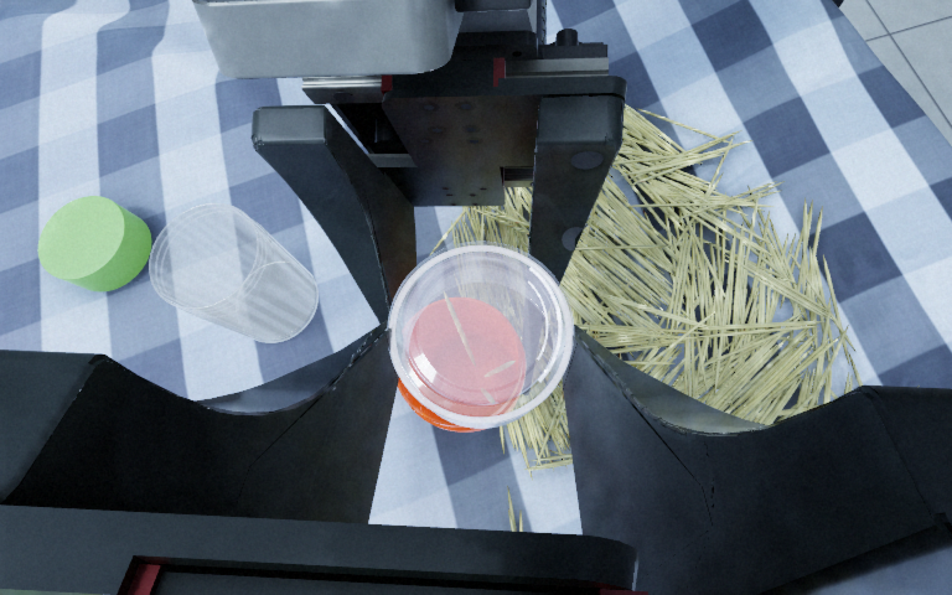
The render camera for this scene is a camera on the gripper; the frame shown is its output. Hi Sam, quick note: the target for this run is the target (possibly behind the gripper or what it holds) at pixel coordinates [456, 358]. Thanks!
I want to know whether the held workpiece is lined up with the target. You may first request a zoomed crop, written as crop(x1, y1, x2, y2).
crop(350, 170, 720, 540)
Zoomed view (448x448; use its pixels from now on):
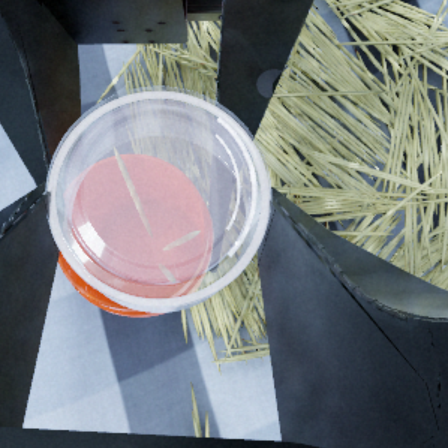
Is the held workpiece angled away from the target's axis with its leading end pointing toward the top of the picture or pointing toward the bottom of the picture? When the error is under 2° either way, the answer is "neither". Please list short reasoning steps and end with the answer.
Leading end at (158, 218)
30 mm back along its center line: (158, 190)
If it were straight, that would be at (146, 190)
The difference has a component of 0.3 px toward the bottom of the picture
At about 4.48 px/mm, that's 0.3 / 4.48 = 0.1 mm
Its top leans asin(0.1 / 30) = 0° that way
So: neither
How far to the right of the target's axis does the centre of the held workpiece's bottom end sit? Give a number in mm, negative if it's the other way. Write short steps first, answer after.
Leading end at (158, 218), target at (129, 228)
Gap along the axis ≈ 12.4 mm
Pushed straight on, it lands at (162, 227)
Its miss has a component of 33.2 px to the right
Scale that way ≈ 3.53 px/mm
Offset = 33.2 / 3.53 = 9.4 mm
So: 9.4
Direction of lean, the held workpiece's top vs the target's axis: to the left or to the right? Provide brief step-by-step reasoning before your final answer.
Leading end at (158, 218)
30 mm back along its center line: (158, 190)
If it were straight, that would be at (146, 190)
The difference has a component of 11.7 px to the right
At about 4.59 px/mm, that's 11.7 / 4.59 = 2.5 mm
Its top leans asin(2.5 / 30) = 5° that way, so its leading end points to the left
So: Right
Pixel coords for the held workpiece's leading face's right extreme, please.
(250, 218)
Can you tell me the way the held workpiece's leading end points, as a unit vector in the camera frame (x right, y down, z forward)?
[0.01, 0.30, 0.95]
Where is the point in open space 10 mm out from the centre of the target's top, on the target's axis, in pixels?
(124, 221)
